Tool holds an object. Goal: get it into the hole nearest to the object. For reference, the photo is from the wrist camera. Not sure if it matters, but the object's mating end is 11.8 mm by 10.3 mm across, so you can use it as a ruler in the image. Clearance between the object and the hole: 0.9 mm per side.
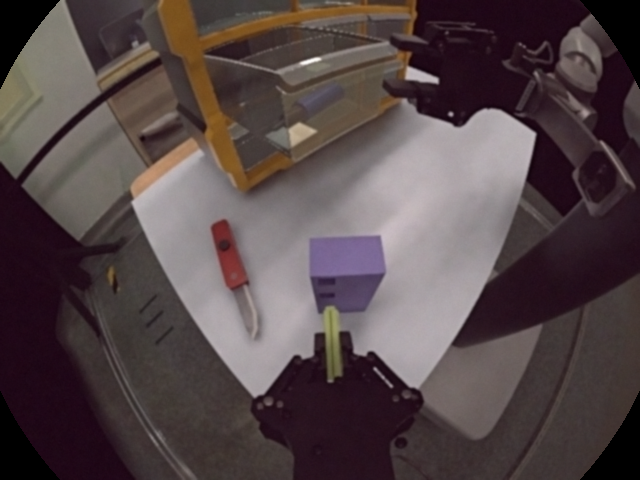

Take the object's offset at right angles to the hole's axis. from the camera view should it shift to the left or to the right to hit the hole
to the left
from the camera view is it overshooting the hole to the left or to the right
to the right
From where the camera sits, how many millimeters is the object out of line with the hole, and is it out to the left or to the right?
2.6 mm, to the right
